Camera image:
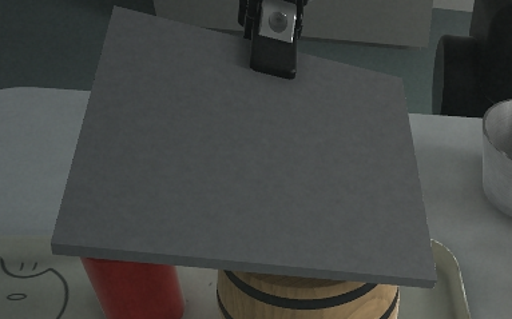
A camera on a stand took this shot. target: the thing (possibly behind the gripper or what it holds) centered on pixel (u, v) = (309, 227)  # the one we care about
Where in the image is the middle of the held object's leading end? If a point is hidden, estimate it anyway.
(269, 149)

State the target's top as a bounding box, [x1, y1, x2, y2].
[219, 175, 392, 288]

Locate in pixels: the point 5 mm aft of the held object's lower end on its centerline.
(270, 141)

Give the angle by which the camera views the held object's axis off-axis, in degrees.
47

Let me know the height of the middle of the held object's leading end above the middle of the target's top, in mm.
28

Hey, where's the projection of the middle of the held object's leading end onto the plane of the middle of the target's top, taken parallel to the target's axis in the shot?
(273, 196)

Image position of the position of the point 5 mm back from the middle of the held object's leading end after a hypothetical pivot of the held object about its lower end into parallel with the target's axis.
(268, 140)

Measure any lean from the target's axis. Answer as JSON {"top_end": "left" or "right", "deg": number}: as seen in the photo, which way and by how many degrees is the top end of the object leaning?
{"top_end": "right", "deg": 13}

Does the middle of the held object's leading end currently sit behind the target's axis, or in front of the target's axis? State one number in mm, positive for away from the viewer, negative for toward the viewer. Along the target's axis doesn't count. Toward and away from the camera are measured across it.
23

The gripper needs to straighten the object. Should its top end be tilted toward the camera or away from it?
away

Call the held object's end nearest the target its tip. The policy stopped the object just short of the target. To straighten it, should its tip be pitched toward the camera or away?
Its tip should be pitched toward the camera.
